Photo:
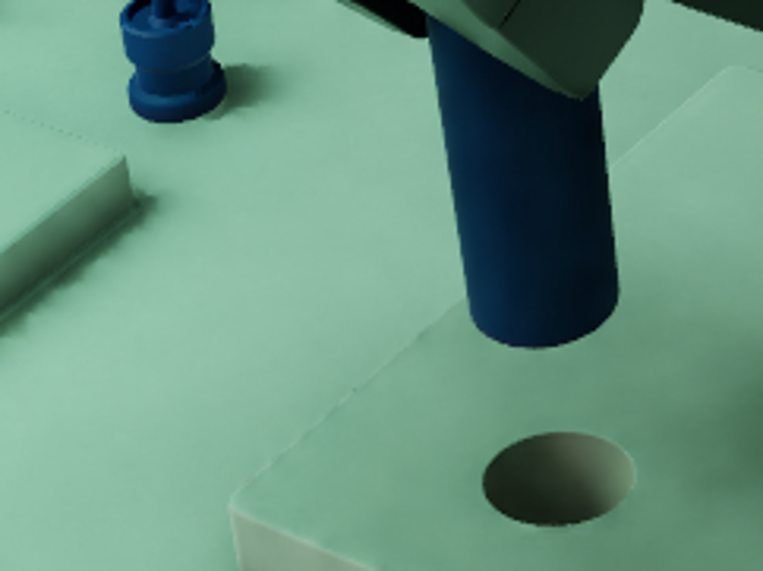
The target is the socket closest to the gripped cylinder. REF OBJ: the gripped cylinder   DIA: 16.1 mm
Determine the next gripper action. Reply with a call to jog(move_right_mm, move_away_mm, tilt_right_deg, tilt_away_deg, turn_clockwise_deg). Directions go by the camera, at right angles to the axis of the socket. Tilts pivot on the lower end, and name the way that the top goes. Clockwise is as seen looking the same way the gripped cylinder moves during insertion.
jog(0.2, 0.0, 2, 6, 0)
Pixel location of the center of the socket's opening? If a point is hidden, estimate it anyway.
(558, 477)
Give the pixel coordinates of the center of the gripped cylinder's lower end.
(544, 301)
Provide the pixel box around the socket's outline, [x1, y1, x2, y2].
[483, 431, 633, 524]
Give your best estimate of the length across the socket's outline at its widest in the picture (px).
150 px
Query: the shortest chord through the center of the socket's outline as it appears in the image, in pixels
93 px
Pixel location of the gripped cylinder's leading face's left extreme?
(469, 310)
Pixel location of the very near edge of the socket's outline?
(561, 525)
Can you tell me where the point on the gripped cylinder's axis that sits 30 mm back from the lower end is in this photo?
(516, 82)
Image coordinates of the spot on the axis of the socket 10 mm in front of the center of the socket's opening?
(553, 408)
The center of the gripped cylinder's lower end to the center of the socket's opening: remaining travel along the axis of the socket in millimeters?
24.8 mm
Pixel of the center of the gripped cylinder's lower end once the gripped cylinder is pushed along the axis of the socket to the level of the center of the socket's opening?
(556, 477)
